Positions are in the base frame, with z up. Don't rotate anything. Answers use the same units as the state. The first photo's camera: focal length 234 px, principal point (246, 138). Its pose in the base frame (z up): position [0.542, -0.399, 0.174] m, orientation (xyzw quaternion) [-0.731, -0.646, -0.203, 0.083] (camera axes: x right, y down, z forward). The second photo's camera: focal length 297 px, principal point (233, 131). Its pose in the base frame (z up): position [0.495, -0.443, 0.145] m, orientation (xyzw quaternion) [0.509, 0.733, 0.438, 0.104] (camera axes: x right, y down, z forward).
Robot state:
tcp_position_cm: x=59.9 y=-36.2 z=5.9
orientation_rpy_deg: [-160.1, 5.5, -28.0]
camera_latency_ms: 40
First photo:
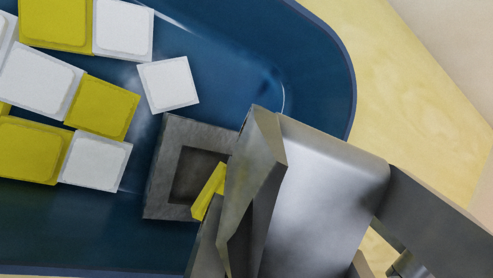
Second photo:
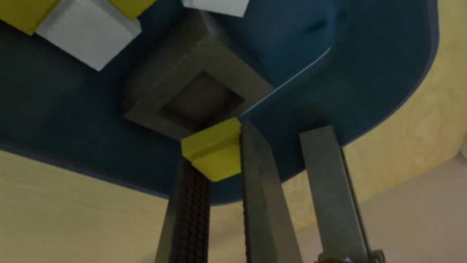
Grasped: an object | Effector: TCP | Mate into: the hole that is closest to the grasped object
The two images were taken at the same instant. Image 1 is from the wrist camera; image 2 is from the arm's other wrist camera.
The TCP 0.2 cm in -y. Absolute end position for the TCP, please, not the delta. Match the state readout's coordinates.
x=59.9 y=-36.4 z=5.9
